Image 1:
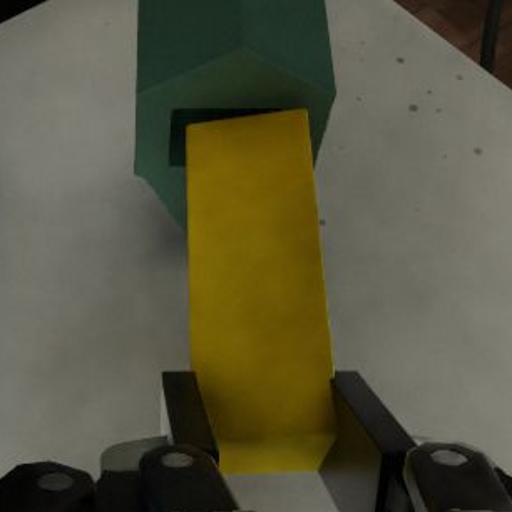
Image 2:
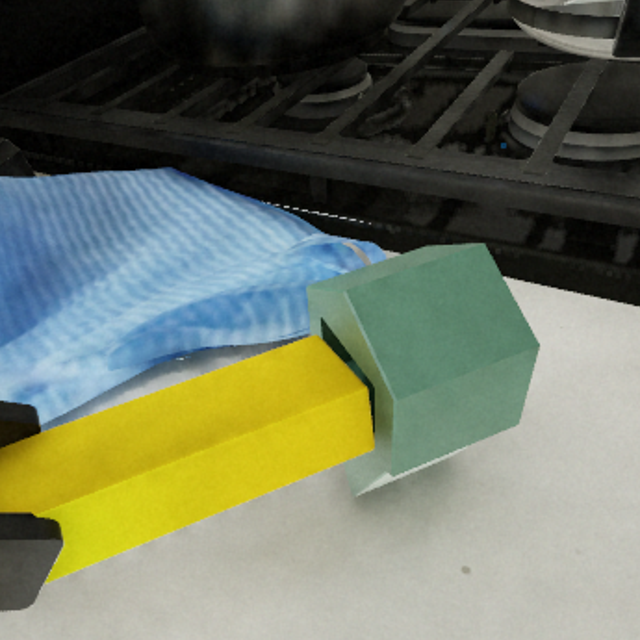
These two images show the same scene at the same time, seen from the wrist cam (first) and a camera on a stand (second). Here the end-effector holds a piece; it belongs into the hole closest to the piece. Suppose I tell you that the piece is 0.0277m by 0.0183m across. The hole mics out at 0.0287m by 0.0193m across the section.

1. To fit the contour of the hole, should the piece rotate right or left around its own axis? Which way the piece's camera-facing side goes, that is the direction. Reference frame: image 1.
right

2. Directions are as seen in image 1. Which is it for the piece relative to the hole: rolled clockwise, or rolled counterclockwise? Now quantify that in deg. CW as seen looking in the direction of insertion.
10.8° counterclockwise

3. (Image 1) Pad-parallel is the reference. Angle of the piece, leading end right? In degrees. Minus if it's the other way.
+2.6

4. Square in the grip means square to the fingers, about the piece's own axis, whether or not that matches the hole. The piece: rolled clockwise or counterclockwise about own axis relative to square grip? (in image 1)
counterclockwise

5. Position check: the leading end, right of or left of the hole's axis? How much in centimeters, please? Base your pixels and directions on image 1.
0.43 cm right

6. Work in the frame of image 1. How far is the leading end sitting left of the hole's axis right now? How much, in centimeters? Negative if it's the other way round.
-0.43

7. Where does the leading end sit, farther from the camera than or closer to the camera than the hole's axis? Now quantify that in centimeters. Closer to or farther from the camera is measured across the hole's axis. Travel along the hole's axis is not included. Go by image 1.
0.04 cm closer

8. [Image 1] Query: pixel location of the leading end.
[247, 142]

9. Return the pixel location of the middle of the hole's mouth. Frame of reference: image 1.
[228, 138]

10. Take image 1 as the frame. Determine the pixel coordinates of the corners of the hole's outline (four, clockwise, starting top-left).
[171, 108], [296, 108], [281, 166], [167, 166]

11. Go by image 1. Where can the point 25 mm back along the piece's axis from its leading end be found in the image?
[252, 224]

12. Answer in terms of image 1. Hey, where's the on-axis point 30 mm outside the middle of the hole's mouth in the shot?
[233, 236]

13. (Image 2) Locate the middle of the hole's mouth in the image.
[346, 377]

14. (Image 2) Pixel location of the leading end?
[345, 388]

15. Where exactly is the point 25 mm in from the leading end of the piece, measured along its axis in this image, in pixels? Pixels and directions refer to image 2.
[248, 425]

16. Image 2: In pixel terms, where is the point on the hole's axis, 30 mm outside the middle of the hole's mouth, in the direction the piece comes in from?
[232, 420]

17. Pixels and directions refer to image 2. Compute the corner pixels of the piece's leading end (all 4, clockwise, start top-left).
[317, 332], [369, 386], [376, 450], [327, 390]

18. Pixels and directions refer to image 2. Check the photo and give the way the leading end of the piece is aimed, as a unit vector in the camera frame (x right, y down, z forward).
[0.92, -0.34, 0.20]

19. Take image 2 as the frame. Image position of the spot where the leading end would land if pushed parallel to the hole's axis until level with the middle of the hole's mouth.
[354, 385]

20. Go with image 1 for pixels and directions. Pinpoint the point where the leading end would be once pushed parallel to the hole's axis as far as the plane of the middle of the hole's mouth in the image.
[247, 135]
